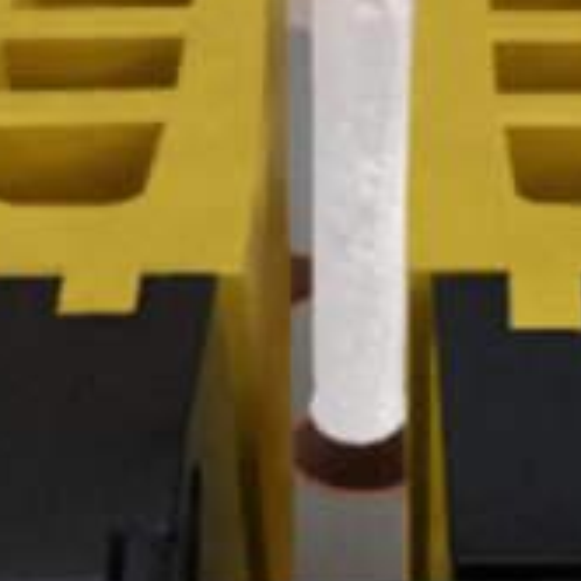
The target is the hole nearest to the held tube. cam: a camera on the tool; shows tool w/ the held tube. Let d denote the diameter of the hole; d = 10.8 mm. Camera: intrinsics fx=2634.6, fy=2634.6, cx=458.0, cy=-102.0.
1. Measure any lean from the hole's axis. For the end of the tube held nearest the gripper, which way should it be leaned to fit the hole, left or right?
right
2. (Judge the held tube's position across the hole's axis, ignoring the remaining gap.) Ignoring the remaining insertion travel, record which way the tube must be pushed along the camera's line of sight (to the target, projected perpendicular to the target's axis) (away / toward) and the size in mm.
Away, 2.1 mm
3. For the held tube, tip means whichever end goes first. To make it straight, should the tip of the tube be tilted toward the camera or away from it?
The tip should be tilted 11° toward the camera.
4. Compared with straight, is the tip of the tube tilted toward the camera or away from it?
The tip is tilted 11° away from the camera.
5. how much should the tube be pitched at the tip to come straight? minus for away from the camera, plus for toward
+11°
